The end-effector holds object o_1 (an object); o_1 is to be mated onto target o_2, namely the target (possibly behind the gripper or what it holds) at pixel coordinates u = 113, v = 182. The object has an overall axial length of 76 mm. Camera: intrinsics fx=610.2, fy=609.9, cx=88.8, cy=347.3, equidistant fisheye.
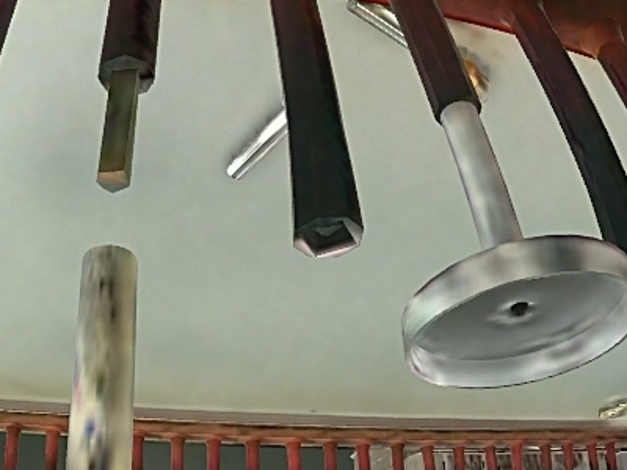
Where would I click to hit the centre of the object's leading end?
[109, 261]

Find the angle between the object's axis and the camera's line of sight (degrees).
54°

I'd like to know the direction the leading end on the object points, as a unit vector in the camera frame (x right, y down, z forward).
[0.06, -0.88, 0.47]

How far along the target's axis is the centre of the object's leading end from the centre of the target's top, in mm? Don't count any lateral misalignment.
22 mm

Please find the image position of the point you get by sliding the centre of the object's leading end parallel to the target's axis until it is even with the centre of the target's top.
[115, 187]

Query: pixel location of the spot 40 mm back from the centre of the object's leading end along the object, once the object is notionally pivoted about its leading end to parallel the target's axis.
[96, 434]

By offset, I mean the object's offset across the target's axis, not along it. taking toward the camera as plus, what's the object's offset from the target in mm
-2 mm

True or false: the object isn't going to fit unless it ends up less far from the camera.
True

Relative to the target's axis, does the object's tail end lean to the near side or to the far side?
near side

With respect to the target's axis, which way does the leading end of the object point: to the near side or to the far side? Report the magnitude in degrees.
far side, 4°

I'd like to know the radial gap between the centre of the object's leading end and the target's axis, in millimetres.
2 mm
